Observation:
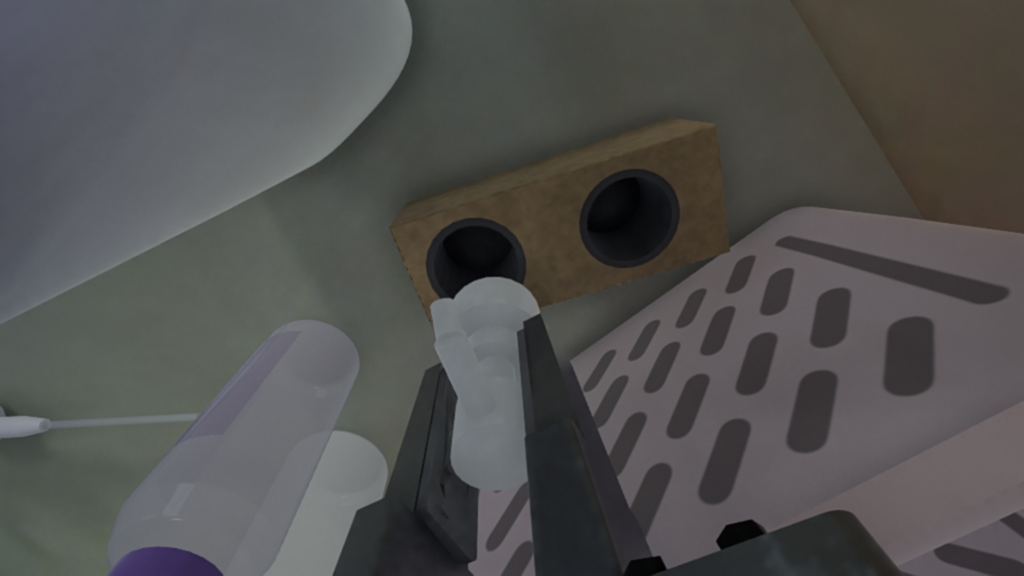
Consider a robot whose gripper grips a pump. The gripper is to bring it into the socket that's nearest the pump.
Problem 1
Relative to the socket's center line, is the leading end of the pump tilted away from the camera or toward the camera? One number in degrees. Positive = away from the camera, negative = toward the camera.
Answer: 0.6

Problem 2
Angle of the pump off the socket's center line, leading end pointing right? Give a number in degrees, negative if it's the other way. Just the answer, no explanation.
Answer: 1.5

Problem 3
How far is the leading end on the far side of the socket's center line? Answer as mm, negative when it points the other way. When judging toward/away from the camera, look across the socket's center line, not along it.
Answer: 6.0

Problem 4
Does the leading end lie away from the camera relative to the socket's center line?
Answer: yes

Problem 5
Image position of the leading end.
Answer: (494, 318)

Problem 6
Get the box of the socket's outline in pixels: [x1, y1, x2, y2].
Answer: [433, 225, 518, 306]

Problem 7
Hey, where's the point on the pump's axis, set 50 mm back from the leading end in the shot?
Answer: (493, 448)

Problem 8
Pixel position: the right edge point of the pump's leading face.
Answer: (540, 318)

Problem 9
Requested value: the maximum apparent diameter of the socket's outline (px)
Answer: 85 px

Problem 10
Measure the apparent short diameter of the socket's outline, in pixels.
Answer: 80 px

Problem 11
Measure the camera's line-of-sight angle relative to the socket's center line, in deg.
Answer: 20.9 deg

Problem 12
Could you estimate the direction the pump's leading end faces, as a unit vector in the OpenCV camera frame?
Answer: [-0.03, -0.39, 0.92]

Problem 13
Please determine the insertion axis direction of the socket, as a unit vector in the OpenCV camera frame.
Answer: [-0.06, -0.40, 0.92]

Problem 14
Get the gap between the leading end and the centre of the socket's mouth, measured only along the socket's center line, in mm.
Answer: 23.2 mm

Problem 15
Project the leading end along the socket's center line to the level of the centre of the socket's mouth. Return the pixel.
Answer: (493, 284)

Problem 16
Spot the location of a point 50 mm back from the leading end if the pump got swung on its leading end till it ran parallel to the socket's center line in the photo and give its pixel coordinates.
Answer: (500, 451)

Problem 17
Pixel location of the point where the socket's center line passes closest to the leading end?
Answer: (475, 298)
